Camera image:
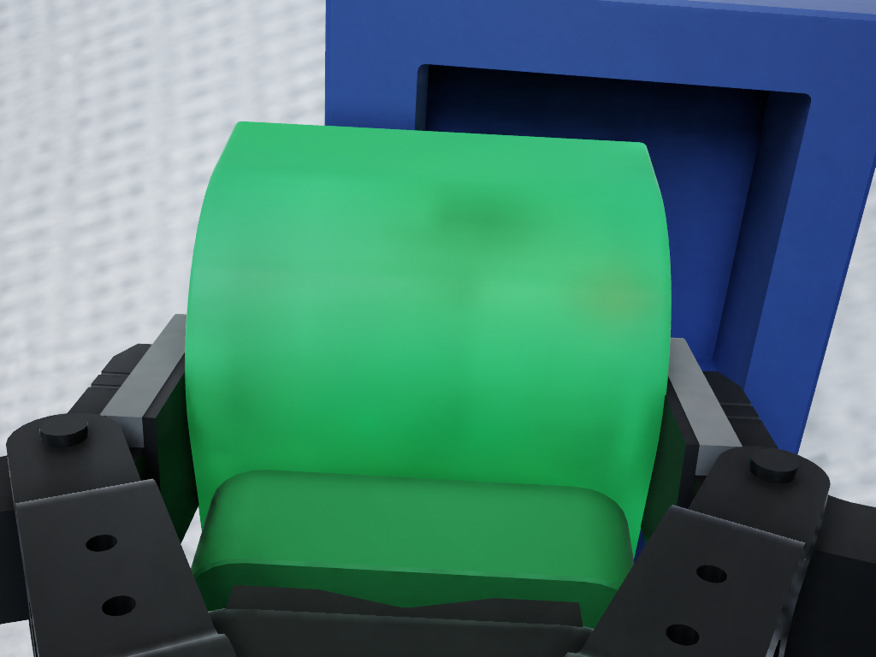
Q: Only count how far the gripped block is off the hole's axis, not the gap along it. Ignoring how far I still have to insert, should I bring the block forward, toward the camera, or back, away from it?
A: I should bring it forward.
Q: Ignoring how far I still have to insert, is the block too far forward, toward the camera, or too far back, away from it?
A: It's too far back.
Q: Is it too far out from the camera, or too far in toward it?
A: Too far out from the camera, 2 mm.
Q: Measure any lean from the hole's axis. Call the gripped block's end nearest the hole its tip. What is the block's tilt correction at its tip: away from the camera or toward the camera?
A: The tip needs 8° away from the camera.
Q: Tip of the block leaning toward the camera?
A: Yes
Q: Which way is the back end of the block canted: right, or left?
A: It's canted right.
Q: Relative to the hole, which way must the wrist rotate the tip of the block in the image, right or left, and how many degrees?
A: Right, 2 degrees
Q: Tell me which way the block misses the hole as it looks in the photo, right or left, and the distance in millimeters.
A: Left, 27 millimeters
